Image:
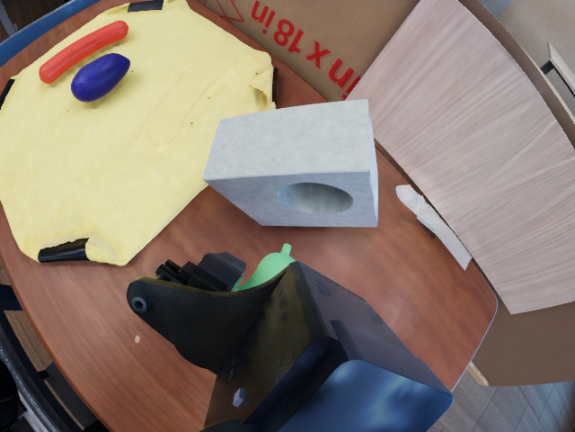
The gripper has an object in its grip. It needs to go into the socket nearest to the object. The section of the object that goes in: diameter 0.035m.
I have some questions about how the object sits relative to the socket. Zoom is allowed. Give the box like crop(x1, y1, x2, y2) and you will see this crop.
crop(180, 140, 360, 320)
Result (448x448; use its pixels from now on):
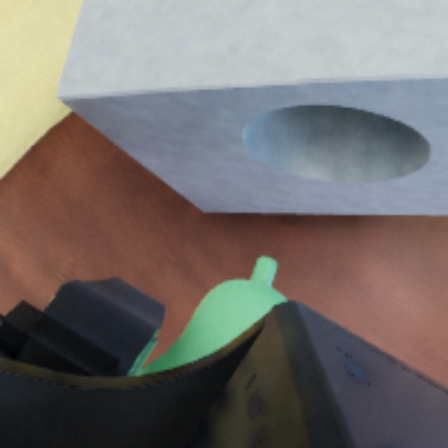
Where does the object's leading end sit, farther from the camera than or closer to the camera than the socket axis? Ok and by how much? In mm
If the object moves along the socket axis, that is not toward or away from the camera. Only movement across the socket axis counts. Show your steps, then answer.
Leading end at [268, 259], socket at [335, 148]
Gap along the axis ≈ 24.4 mm
Pushed straight in, it lands at [282, 150]
Its miss has a component of 8.4 px farther from the camera
Scale that way ≈ 1.78 px/mm
Offset = 8.4 / 1.78 = 4.7 mm
Final answer: 4.7 mm farther
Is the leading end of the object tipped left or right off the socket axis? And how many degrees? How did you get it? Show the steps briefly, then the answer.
Leading end at [268, 259]
10 mm back along its center line: [253, 303]
If it were straight, that would be at [262, 306]
The difference has a component of 8.9 px left
At about 4.9 px/mm, that's 8.9 / 4.9 = 1.8 mm
Its back end leans asin(1.8 / 10) = 10° that way, so its leading end points right
Final answer: 10° right
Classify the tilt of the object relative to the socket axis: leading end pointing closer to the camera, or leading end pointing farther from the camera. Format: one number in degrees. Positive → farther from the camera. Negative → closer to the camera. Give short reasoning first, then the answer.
If it were straight, the object would be seen about 77° from end-on
It's seen about 71° from end-on
Its back end leans 77 - 71 = 6° closer to the camera, so its leading end points farther from the camera
Final answer: 6
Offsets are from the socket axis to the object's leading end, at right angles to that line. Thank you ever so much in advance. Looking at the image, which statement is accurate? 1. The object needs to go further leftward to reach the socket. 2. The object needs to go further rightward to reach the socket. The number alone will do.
2
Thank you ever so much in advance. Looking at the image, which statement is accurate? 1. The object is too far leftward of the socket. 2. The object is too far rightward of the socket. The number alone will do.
1
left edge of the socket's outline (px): [240, 137]
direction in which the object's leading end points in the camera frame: [0.31, -0.86, 0.41]
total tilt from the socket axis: 12°
